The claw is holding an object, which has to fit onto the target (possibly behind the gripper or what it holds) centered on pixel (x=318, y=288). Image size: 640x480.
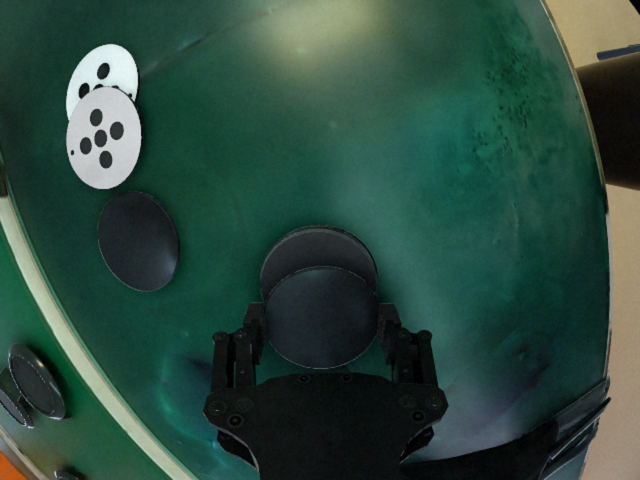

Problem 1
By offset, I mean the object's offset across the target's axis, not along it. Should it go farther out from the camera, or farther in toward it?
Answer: Farther in toward the camera, 17 mm.
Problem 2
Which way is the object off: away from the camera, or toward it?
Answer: away
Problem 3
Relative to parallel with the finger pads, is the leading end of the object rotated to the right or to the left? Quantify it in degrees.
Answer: Unclear from this view: somewhere between 29.0° left and 10.0° right. A closer look or another angle would help.
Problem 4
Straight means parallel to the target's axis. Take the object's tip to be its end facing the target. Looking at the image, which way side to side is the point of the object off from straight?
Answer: Left
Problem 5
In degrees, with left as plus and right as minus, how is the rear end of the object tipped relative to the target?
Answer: -5.1°
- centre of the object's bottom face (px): (322, 320)
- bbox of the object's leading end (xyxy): [263, 265, 380, 364]
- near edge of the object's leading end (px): (327, 265)
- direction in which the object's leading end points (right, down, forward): [-0.04, -0.29, 0.96]
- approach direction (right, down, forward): [0.05, -0.26, 0.96]
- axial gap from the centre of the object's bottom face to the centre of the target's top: 4 mm
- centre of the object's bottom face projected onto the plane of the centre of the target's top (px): (322, 316)
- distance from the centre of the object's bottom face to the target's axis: 17 mm
